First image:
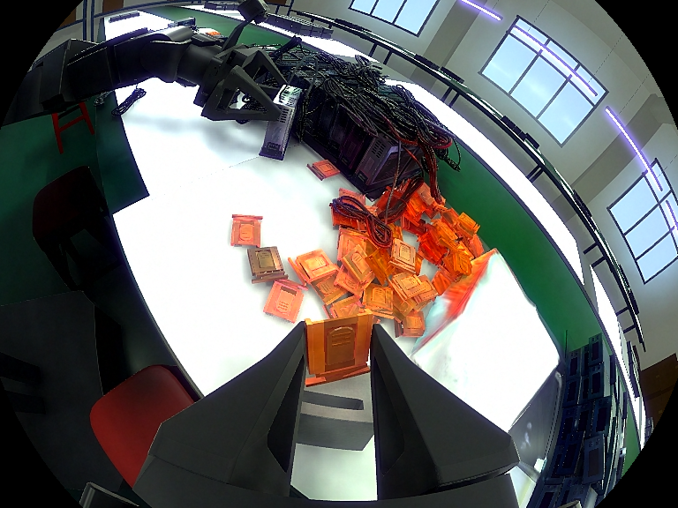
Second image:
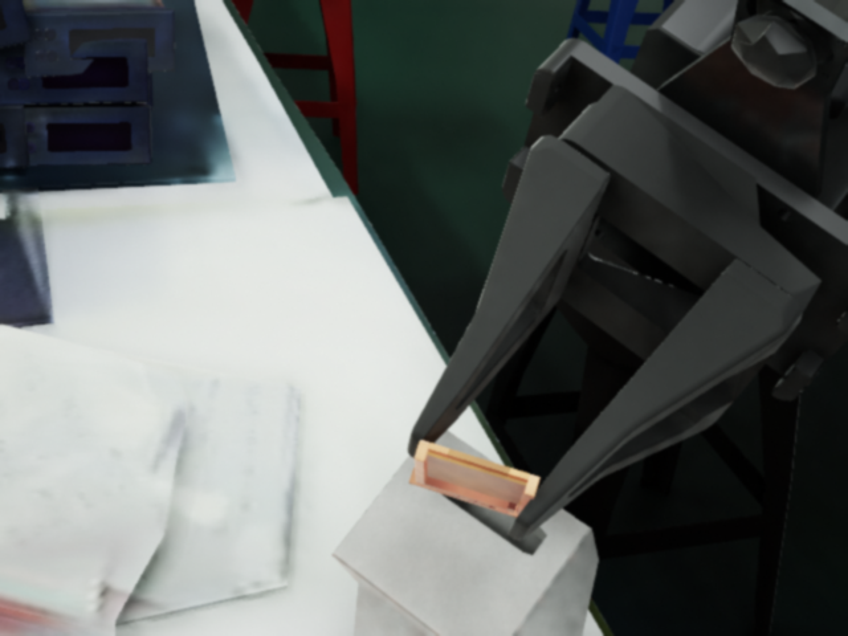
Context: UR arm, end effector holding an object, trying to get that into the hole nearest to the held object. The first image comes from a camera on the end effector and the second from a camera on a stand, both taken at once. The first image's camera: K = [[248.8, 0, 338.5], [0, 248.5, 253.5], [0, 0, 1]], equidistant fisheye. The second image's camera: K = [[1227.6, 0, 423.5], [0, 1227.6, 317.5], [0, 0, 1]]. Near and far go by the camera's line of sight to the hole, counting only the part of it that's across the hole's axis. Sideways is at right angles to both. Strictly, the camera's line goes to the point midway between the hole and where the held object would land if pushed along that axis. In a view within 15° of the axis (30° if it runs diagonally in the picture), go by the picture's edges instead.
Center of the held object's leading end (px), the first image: (337, 377)
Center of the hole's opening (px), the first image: (330, 400)
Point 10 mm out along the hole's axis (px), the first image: (334, 389)
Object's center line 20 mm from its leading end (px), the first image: (338, 346)
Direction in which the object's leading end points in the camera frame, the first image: [-0.02, 0.95, 0.30]
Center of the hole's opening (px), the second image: (486, 507)
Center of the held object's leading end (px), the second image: (472, 495)
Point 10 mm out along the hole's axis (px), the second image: (480, 495)
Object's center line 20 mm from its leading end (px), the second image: (474, 480)
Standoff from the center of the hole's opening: 16 mm
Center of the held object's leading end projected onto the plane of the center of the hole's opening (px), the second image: (481, 513)
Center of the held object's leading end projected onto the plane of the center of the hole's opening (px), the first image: (330, 397)
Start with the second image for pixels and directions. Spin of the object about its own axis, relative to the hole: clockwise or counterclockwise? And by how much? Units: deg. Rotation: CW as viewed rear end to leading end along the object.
20 degrees counterclockwise
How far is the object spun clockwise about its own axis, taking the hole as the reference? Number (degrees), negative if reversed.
-20
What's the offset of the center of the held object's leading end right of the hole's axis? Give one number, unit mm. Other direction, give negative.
-2
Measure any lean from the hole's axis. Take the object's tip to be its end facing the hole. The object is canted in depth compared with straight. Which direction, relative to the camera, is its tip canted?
Away from the camera
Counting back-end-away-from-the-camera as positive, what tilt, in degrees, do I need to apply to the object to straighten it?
11 degrees
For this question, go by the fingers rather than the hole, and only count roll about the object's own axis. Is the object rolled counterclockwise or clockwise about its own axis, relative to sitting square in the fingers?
Counterclockwise
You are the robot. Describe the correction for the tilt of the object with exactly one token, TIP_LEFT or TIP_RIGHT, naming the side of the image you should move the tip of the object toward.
TIP_RIGHT
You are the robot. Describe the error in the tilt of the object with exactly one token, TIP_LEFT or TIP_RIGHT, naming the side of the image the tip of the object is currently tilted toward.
TIP_LEFT
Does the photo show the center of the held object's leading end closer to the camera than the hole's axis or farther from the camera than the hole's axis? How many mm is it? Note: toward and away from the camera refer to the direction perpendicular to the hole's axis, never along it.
1 mm closer
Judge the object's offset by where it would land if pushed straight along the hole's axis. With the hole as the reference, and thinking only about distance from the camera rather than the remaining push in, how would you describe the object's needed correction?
Further from the camera
